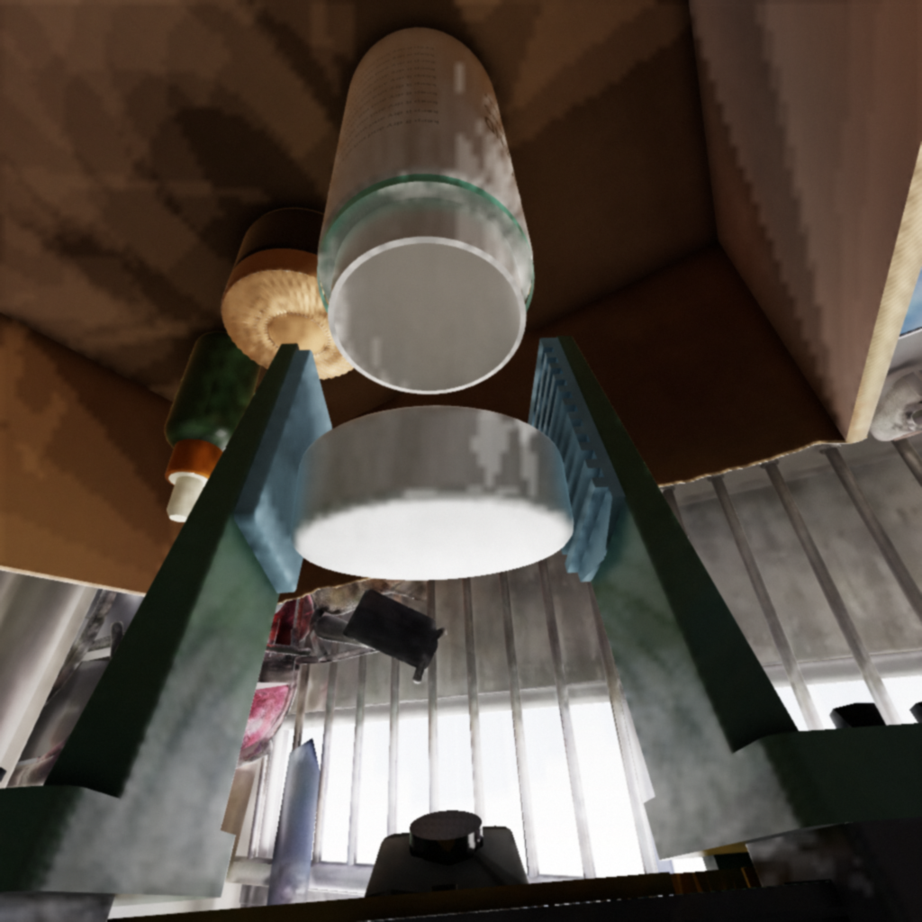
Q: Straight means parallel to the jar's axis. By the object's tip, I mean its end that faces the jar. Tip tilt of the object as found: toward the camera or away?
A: As found, the tip is tilted 4.5° toward the camera.
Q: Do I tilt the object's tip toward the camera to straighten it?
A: No.
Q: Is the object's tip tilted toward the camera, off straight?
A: Yes.
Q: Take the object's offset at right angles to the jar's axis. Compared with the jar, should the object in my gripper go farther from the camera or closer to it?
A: It should go closer to the camera.
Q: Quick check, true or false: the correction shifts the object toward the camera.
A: True
